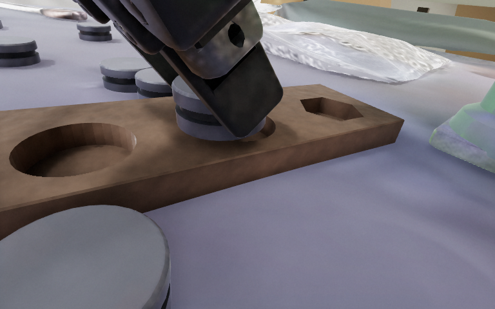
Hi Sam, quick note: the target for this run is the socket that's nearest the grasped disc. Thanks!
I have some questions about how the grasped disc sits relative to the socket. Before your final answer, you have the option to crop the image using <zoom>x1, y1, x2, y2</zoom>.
<zoom>120, 0, 360, 240</zoom>
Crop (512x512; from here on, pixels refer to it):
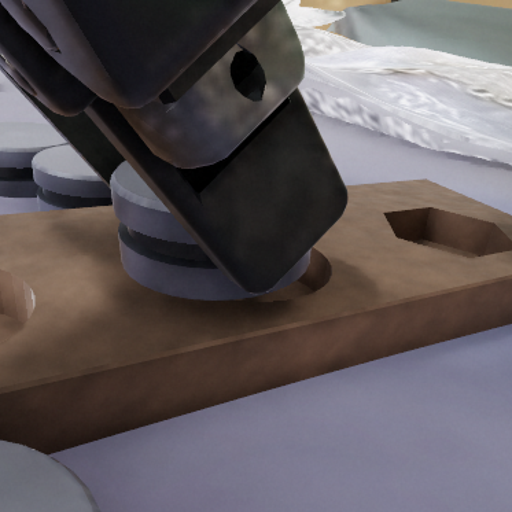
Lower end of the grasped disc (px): (217, 258)
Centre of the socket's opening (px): (246, 260)
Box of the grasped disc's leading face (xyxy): [122, 222, 309, 306]
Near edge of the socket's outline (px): (245, 301)
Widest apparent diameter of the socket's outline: 175 px
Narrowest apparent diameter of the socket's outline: 72 px
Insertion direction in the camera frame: [-0.10, 0.85, 0.51]
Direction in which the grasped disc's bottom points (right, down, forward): [-0.04, 0.84, 0.55]
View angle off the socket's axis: 66°
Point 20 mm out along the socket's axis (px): (254, 160)
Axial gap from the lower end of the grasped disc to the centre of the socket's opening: 4.4 mm
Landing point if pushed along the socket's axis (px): (216, 280)

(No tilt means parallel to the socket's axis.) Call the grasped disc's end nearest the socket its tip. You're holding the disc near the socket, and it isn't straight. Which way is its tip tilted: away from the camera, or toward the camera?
away

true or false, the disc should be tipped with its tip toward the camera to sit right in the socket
true

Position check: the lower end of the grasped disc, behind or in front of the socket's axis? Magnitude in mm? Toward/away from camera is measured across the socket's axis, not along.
10.0 mm in front

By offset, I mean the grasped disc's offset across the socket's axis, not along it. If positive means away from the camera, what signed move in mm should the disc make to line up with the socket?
+10.0 mm
